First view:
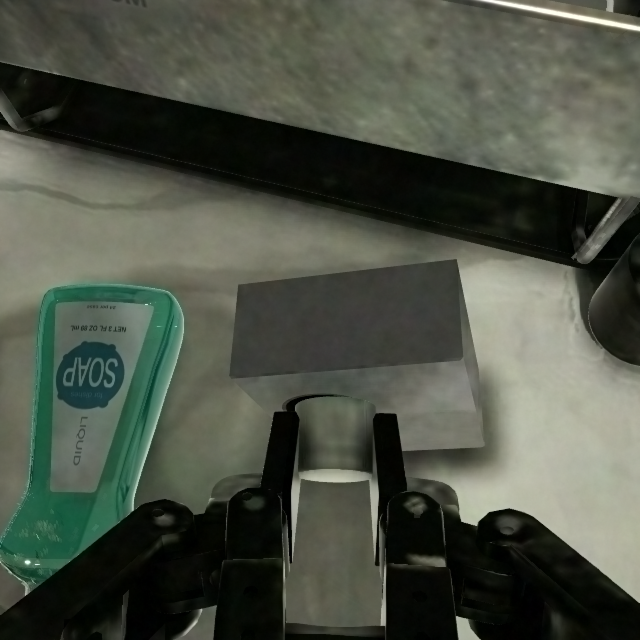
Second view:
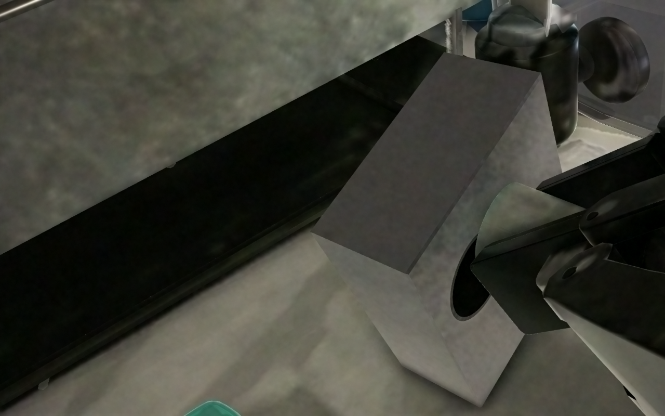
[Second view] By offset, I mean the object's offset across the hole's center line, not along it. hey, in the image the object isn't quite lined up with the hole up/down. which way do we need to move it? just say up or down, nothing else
down
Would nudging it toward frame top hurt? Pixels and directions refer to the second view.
Yes
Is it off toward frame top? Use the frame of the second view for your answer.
Yes
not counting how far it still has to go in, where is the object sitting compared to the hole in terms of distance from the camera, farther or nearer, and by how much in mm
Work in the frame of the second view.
nearer, 10.4 mm
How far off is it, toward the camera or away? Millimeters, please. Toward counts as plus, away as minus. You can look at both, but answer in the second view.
+10.4 mm
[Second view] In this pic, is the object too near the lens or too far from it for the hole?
Too near
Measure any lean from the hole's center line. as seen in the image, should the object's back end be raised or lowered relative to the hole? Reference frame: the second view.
it should be raised.
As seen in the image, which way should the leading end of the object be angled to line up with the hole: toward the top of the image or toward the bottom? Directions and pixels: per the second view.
bottom
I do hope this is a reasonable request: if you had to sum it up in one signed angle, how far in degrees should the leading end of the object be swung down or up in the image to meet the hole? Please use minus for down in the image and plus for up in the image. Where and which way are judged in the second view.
-3°
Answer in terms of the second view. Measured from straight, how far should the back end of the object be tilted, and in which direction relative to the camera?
4°, toward the camera
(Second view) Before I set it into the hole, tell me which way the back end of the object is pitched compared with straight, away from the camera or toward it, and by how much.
Away from the camera by 4°
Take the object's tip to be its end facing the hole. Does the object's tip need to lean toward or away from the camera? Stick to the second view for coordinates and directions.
It needs to lean away from the camera.
